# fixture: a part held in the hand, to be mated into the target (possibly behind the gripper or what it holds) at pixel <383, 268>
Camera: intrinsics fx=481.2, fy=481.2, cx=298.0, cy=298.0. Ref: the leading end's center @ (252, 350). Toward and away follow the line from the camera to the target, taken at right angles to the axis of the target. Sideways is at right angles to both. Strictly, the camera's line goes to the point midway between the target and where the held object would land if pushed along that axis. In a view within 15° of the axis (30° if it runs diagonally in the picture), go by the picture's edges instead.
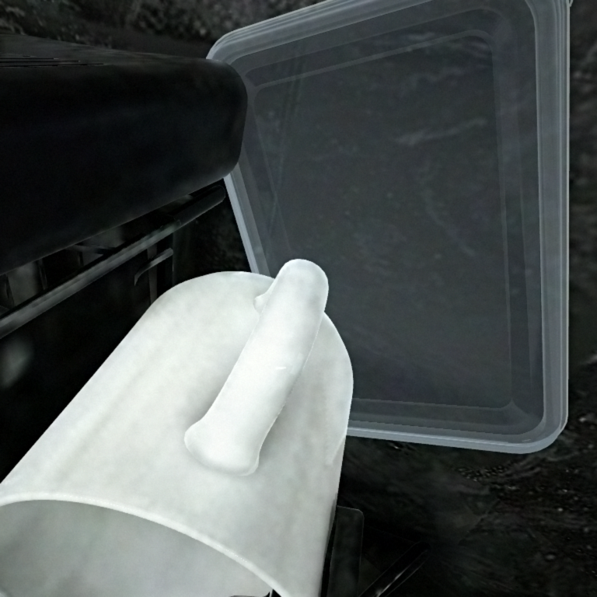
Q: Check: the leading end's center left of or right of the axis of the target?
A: left

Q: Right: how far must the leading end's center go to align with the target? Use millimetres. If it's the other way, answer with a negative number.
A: 25.2

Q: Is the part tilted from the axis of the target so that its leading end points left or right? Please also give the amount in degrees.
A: left, 11.2°

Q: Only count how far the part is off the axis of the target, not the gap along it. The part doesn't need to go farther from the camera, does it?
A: No, it doesn't.

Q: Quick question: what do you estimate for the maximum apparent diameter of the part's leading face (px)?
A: 189 px

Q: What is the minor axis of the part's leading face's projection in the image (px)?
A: 138 px

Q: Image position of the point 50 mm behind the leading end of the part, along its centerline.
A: (203, 462)

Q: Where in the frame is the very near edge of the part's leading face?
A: (292, 283)

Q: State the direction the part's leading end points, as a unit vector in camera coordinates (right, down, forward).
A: [0.20, -0.55, 0.81]

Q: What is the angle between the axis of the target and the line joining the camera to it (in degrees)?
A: 29.0°

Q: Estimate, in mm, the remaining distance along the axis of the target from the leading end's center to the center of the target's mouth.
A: 75.8 mm

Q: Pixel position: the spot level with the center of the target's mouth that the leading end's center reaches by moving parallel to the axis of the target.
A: (322, 264)

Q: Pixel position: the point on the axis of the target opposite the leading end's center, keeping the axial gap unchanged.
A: (330, 362)
